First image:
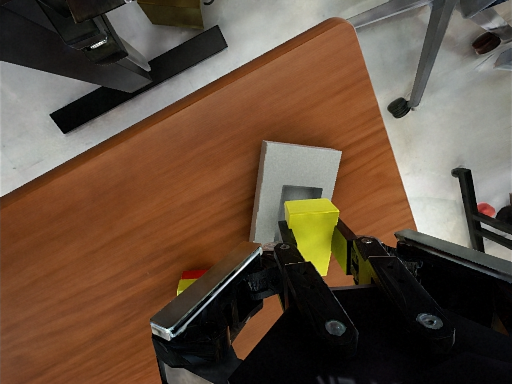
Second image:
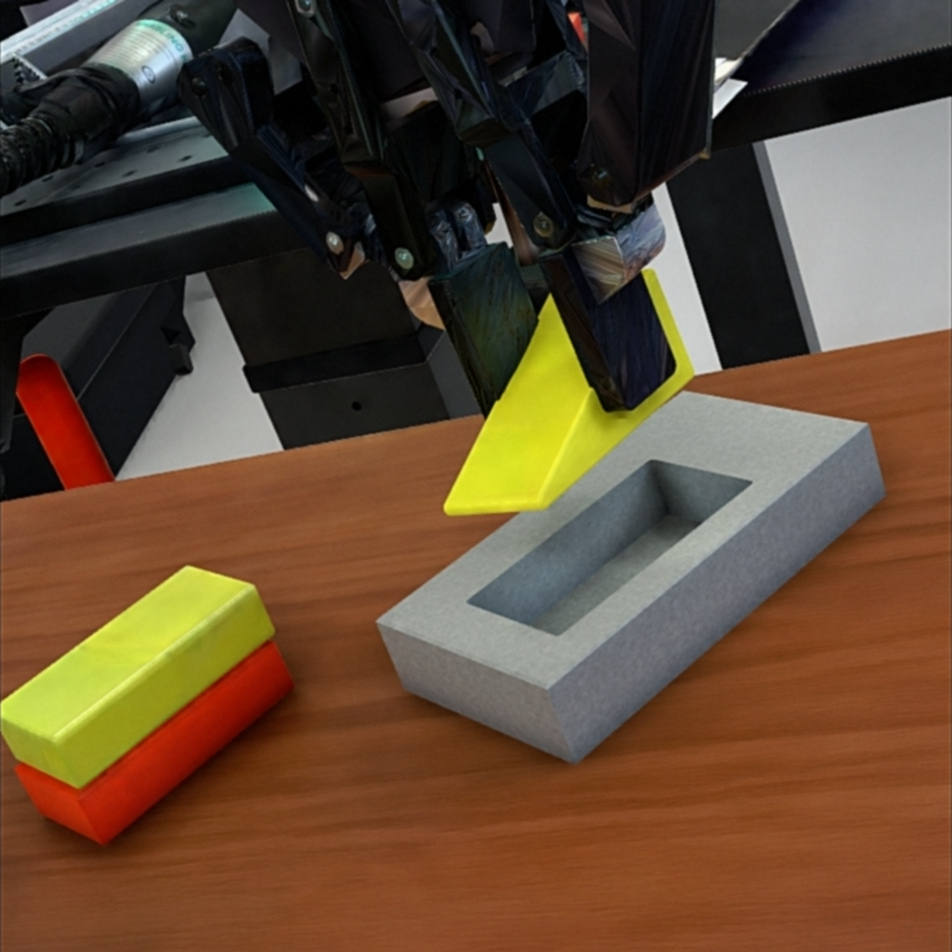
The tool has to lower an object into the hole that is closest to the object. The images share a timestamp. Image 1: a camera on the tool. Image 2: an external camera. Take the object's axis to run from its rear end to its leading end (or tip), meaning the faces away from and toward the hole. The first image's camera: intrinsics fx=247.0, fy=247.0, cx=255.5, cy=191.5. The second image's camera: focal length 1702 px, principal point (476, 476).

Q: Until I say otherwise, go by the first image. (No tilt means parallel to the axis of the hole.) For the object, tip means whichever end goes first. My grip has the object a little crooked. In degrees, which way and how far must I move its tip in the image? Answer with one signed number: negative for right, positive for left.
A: 8.4°
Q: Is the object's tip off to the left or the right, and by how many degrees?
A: The right, 8.4°
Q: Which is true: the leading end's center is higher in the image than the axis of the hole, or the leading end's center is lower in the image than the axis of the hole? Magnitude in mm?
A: Lower, 0.4 mm
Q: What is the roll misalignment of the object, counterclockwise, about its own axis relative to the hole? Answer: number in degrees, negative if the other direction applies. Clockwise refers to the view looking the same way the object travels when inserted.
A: 11.5
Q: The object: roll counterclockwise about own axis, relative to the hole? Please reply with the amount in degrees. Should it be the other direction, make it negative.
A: 11.5
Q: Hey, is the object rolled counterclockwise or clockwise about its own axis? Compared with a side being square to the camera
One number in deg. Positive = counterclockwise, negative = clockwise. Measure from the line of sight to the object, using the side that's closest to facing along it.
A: -20.3
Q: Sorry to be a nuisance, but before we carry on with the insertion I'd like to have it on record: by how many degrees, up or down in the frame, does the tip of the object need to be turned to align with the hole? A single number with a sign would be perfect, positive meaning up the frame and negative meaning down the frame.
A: +1.8°
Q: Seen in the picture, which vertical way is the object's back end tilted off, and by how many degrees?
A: Up, 1.8°
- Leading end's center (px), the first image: (306, 238)
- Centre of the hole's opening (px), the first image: (296, 223)
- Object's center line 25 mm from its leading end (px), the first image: (314, 256)
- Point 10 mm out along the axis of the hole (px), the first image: (300, 228)
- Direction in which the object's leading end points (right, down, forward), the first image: [0.00, -0.26, 0.96]
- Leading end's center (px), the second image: (574, 445)
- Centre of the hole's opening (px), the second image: (610, 541)
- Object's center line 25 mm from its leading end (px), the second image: (530, 343)
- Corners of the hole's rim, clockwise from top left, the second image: (463, 602), (651, 458), (754, 481), (561, 637)
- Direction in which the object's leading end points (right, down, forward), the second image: [0.39, 0.86, 0.32]
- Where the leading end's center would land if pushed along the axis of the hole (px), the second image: (607, 542)
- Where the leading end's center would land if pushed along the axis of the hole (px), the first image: (295, 223)
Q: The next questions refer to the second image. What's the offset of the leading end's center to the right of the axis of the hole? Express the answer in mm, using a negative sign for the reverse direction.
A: -0.6
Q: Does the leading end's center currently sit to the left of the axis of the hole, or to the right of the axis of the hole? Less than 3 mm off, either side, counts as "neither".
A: neither
